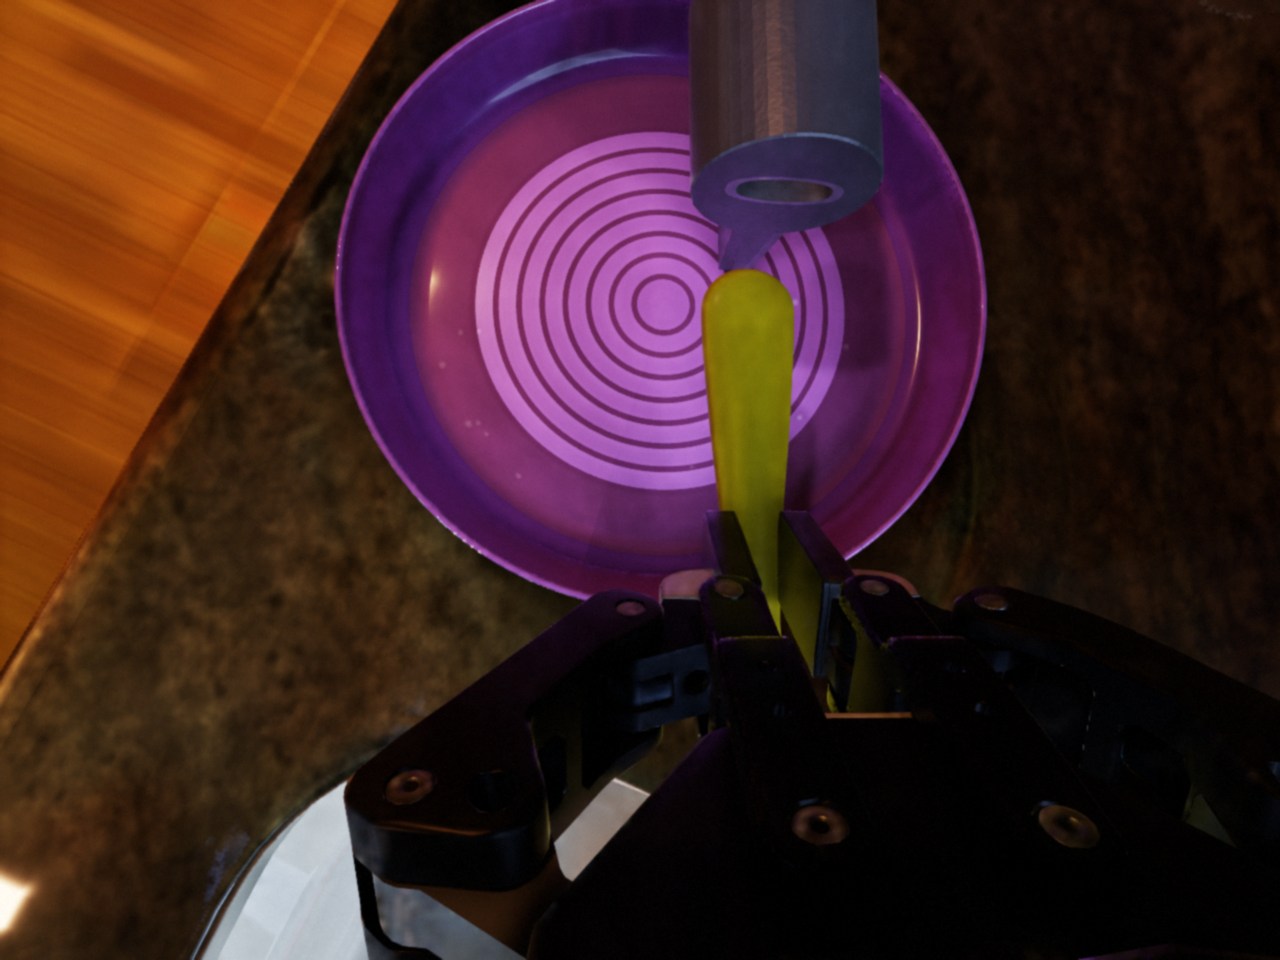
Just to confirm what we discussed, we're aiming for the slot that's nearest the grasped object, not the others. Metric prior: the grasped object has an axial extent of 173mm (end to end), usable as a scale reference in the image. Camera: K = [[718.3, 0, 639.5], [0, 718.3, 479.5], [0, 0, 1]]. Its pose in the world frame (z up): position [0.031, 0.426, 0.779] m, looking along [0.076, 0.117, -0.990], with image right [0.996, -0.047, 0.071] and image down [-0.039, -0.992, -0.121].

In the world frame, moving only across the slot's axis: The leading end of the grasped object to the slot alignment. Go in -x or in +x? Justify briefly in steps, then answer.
Move right ≈ 9.6 mm, along [0.97, -0.05, 0.25]
Move away from the camera ≈ 0.3 mm, along [0.25, -0.01, -0.97]
x: 9.6 × 0.97 + 0.3 × 0.25 = 9.4 mm
Answer: +x

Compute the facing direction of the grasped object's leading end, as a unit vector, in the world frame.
[0.03, 0.99, 0.10]

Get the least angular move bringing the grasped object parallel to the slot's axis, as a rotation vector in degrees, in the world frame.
[-6, 0, -1]

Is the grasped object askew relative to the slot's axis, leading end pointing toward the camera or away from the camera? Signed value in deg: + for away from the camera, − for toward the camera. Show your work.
If it were straight, the grasped object would be seen about 67° from end-on
It's seen about 73° from end-on
Its back end leans 73 - 67 = 6° away from the camera, so its leading end points toward the camera
Answer: -6

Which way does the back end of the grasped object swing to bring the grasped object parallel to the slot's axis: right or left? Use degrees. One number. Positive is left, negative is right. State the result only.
-1

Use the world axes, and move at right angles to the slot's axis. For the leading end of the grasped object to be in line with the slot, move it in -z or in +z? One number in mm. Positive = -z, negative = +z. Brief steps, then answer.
Move right ≈ 9.6 mm, along [0.97, -0.05, 0.25]
Move away from the camera ≈ 0.3 mm, along [0.25, -0.01, -0.97]
z: 9.6 × 0.25 + 0.3 × -0.97 = 2.1 mm
Answer: -2.1

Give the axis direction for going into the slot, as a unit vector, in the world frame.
[0.05, 1.00, 0.00]

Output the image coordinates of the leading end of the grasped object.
x=746, y=269

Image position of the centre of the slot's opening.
x=784, y=191

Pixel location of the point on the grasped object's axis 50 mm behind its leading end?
x=749, y=473

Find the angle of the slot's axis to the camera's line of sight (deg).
62°

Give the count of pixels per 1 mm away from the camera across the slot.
2.1

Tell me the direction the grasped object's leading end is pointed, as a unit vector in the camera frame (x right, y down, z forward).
[-0.01, -1.00, 0.02]

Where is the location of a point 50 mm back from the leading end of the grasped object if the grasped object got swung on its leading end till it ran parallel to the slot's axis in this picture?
x=750, y=471

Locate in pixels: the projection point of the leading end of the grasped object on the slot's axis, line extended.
x=786, y=266

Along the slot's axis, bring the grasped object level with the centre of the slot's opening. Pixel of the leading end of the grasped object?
x=745, y=194
